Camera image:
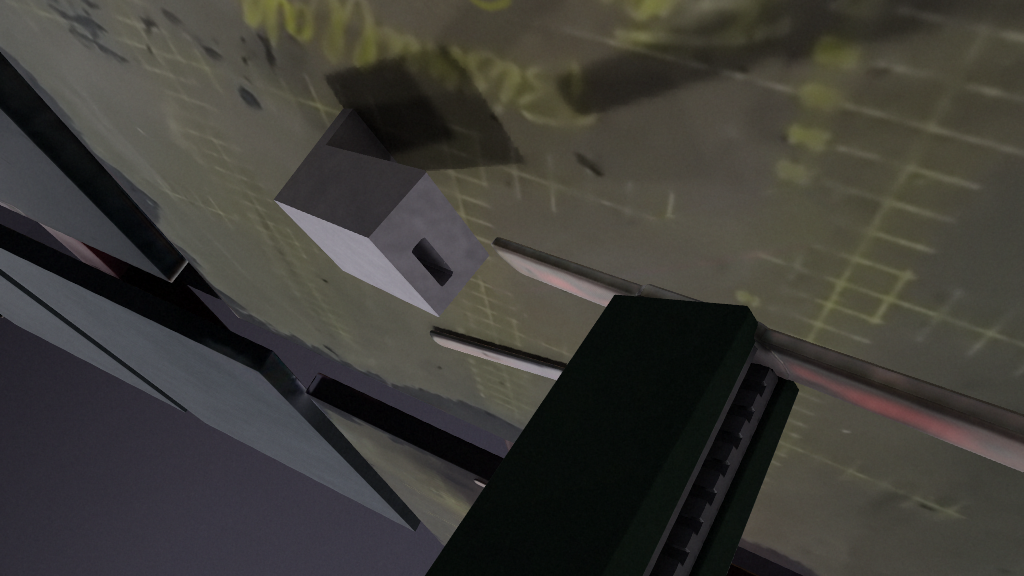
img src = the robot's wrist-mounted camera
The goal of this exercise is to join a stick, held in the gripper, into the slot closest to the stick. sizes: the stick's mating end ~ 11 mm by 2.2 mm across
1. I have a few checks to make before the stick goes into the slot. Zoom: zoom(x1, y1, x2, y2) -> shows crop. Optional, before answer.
zoom(350, 20, 730, 400)
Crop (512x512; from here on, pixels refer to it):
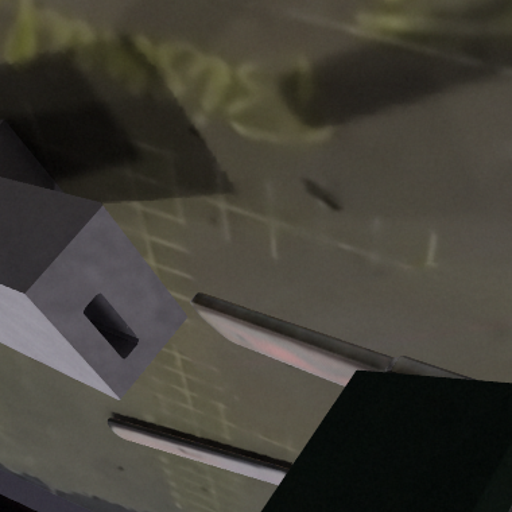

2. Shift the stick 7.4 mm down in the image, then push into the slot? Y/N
No. Swing the stick's back end 9° away from the camera, pivoting on its leading end. Turn it 5° clockwise, as seen from its back end. Then make that move, and push it straight in.

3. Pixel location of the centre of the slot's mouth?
[112, 326]

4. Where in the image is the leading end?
[207, 313]

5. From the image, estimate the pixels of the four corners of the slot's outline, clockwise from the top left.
[99, 291], [140, 340], [124, 360], [81, 311]

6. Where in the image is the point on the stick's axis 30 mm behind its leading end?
[324, 357]

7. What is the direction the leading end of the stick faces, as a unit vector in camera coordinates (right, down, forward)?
[-0.53, -0.23, 0.82]

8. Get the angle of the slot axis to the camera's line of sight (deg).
38°

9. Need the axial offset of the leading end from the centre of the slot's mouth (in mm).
21.7 mm

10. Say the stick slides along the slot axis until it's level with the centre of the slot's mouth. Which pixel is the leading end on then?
[126, 285]

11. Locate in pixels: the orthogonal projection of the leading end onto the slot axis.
[191, 358]
